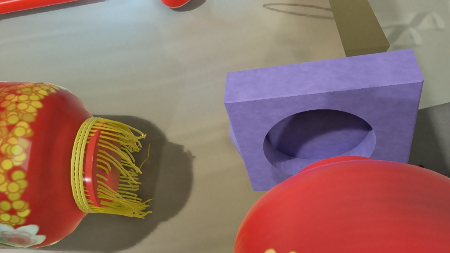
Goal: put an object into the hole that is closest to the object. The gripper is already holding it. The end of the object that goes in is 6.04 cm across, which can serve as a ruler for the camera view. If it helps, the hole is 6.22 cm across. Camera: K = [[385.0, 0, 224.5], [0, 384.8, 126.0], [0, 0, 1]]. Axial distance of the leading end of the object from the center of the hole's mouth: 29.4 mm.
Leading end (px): (341, 194)
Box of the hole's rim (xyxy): [263, 109, 375, 178]
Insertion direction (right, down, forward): [0.08, -0.75, 0.65]
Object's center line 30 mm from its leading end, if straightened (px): (348, 249)
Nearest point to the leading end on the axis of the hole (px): (322, 192)
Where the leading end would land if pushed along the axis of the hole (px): (334, 149)

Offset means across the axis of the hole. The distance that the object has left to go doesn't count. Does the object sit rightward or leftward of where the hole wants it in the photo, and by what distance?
Rightward, 9 mm

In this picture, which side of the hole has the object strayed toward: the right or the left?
It has strayed toward the right.

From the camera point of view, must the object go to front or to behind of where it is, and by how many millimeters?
To front, 3 mm

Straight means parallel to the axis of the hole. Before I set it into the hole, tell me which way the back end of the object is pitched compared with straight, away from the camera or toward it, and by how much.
Toward the camera by 9°

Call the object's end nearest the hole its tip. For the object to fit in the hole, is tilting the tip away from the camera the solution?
No

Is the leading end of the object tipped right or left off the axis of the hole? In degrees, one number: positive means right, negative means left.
-4

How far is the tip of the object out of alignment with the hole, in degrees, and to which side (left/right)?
4 degrees, left
